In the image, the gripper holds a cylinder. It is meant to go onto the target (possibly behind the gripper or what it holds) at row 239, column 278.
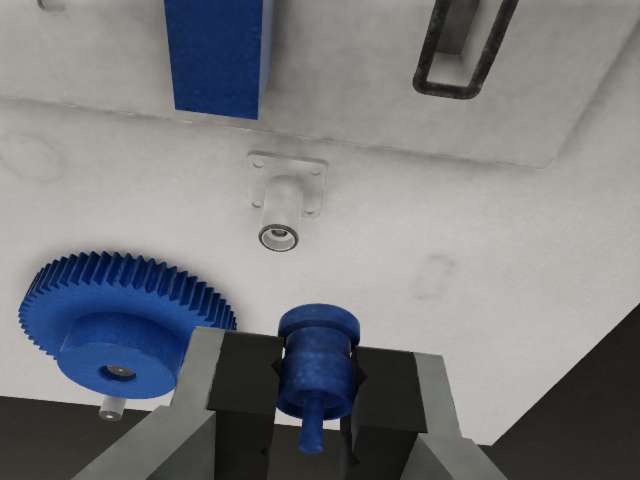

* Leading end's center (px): [319, 324]
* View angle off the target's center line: 49°
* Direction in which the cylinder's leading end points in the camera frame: [0.05, -0.75, 0.66]
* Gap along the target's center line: 20.8 mm
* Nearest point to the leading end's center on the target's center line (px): [265, 326]
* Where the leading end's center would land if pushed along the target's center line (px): [325, 236]
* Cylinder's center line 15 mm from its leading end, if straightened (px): [314, 405]
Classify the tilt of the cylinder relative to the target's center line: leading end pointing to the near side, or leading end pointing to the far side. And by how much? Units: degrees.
0°
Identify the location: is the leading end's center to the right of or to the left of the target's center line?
Right
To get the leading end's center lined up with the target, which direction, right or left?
Left
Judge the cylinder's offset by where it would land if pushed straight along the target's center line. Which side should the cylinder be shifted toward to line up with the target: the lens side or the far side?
the far side
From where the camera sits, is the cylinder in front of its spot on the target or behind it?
in front
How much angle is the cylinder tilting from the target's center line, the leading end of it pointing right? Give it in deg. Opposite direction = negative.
0
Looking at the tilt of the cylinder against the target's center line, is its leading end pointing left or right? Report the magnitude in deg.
0°
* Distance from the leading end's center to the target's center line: 9.8 mm
